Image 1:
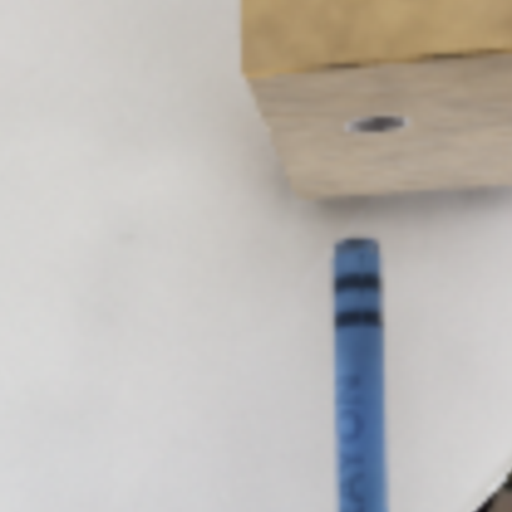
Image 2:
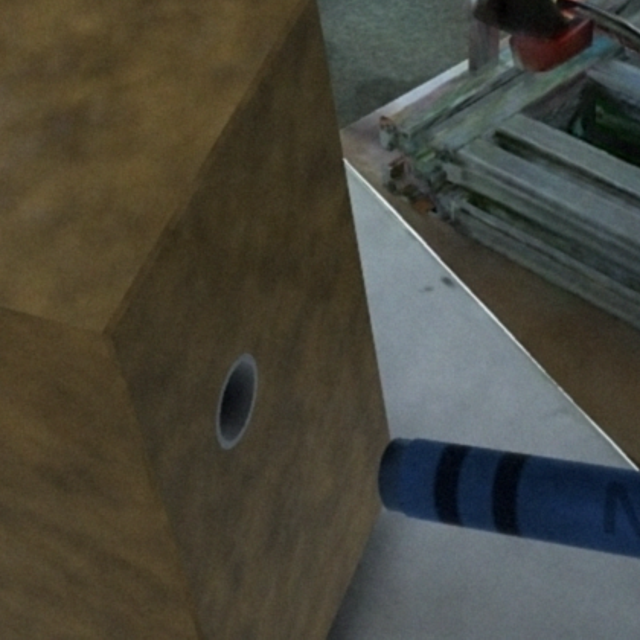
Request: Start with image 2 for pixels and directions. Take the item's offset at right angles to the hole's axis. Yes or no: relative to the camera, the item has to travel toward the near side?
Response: No
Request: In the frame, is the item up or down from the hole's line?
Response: It's down from the line in the frame.
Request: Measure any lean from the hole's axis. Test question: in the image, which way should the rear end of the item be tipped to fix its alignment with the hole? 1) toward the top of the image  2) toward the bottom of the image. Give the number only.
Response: 2
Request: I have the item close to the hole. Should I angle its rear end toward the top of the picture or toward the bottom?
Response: Bottom
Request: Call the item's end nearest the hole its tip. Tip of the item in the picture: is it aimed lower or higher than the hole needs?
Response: lower
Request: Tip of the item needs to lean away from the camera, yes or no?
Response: No
